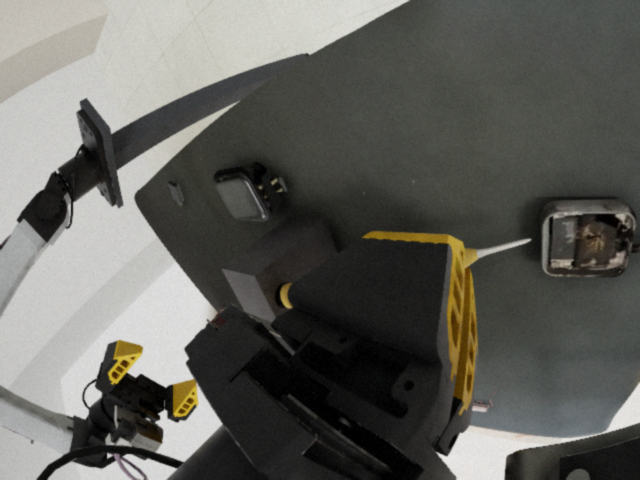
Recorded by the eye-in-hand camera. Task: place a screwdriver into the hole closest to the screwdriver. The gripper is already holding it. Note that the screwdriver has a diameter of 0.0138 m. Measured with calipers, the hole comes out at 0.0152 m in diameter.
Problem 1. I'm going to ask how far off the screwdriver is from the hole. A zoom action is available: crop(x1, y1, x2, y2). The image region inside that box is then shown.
crop(240, 230, 340, 330)
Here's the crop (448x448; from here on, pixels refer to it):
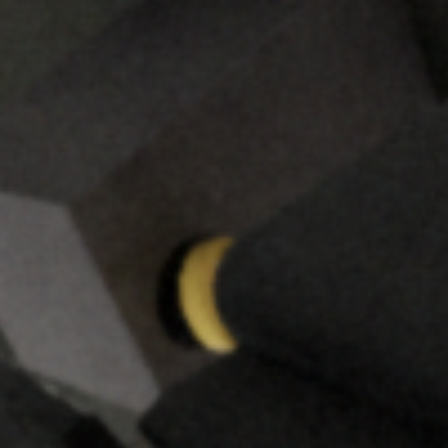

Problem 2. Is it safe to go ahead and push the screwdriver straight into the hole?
Not yet. Tilt the screwdriver's rear end 19.5° down in the image and 3.9° towards the camera, pivoting on its leading end. Shift the screwdriver 2.7 mm away from the camera. Then guide it straight in.

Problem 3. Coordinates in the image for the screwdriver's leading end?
(210,297)

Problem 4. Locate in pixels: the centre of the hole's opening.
(200,291)

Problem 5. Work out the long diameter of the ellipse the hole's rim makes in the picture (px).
117

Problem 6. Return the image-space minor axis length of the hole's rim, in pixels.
83

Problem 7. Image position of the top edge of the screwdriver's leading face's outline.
(209,243)

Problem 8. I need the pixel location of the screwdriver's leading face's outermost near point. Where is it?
(173,286)

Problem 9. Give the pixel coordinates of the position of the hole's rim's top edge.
(215,233)

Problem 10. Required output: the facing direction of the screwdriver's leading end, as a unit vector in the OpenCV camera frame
[-0.83, 0.25, 0.49]

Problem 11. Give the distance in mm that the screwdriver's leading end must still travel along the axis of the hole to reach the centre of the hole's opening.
4.7 mm

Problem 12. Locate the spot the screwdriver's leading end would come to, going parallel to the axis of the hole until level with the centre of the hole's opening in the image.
(185,290)

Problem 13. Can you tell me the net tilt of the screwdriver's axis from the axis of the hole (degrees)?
19.9
